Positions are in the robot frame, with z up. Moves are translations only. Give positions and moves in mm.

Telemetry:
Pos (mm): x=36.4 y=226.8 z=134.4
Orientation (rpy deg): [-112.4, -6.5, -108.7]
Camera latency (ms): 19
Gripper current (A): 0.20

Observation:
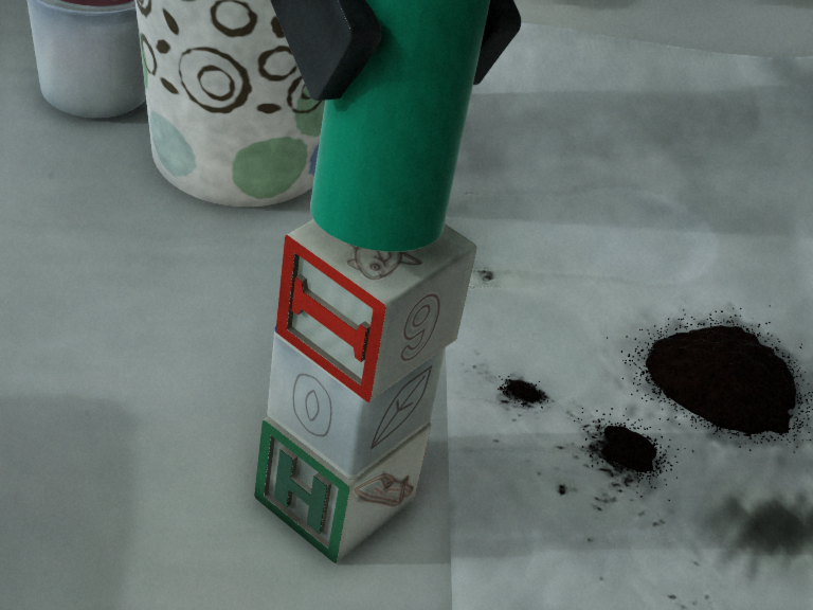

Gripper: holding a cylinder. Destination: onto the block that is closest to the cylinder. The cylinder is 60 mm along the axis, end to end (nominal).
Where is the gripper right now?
x=36.4 y=226.8 z=134.4
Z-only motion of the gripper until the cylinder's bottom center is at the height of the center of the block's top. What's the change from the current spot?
x=0.0 y=0.0 z=-8.0
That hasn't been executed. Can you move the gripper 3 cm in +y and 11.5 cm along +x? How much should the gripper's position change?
x=115.0 y=30.0 z=0.0
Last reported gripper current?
0.20 A
